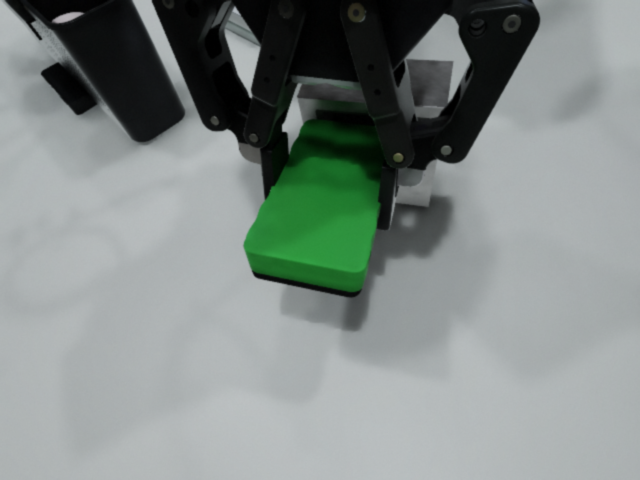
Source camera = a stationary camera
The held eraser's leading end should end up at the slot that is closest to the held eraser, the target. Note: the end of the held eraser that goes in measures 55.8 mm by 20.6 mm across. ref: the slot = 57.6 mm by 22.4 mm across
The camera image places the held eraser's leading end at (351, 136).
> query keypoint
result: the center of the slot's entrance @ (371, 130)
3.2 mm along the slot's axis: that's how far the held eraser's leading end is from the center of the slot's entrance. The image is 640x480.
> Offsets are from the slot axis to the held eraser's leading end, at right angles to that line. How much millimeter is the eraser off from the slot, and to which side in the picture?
10.5 mm to the left
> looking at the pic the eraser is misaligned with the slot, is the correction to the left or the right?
to the right
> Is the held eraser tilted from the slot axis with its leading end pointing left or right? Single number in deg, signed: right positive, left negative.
+2.6
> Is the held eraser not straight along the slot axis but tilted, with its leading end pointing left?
No
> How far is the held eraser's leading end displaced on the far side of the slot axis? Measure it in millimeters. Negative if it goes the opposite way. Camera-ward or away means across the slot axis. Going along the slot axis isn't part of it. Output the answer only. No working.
+6.2
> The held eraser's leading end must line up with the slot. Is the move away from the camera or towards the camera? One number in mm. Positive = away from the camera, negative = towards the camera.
-6.2
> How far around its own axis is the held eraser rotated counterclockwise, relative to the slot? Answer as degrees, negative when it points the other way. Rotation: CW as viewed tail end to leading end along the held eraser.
-2.1
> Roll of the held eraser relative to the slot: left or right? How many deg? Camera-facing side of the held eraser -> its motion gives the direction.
Right, 2.1°
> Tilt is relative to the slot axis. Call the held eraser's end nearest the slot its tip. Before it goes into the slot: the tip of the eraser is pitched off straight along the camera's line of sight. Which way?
Away from the lens
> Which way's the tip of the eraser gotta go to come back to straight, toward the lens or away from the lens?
Toward
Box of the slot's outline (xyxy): [322, 112, 423, 146]
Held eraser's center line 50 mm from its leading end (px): (330, 193)
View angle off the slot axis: 46.7°
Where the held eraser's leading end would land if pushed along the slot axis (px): (352, 133)
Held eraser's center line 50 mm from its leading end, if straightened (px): (332, 205)
